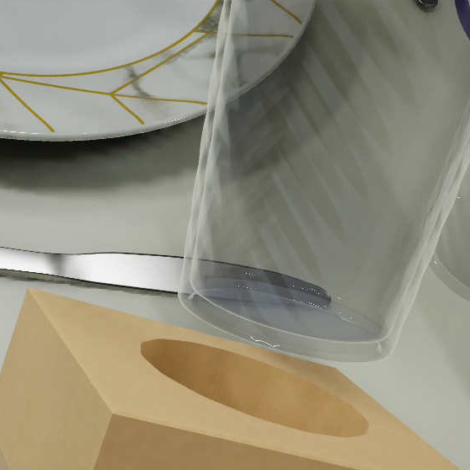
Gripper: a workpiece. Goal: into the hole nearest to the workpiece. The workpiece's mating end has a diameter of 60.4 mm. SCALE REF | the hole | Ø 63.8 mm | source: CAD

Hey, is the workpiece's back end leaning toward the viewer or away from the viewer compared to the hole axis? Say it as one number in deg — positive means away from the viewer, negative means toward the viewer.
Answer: -4

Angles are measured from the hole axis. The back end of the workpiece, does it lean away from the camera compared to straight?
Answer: No

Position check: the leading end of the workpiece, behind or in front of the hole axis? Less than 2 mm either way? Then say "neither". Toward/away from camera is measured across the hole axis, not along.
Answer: in front

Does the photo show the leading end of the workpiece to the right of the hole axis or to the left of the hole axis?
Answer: right

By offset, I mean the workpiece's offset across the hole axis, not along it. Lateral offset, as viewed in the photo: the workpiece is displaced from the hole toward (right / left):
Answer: Right

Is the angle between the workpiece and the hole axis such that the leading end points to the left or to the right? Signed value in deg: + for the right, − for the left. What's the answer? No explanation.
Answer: 5

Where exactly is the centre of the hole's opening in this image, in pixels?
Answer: (255, 385)

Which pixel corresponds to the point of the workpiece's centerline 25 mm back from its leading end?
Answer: (310, 230)

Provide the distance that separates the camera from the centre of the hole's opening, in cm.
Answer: 33.8 cm

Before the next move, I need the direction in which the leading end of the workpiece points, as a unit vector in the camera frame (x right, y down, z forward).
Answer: [-0.24, 0.94, 0.25]

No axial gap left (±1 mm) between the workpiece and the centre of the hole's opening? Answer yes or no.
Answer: no

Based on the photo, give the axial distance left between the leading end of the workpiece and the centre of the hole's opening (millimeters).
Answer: 18.7

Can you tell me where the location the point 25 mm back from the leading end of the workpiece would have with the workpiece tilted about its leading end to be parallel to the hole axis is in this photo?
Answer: (318, 232)

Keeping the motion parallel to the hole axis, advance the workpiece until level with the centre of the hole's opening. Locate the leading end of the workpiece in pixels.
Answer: (260, 390)
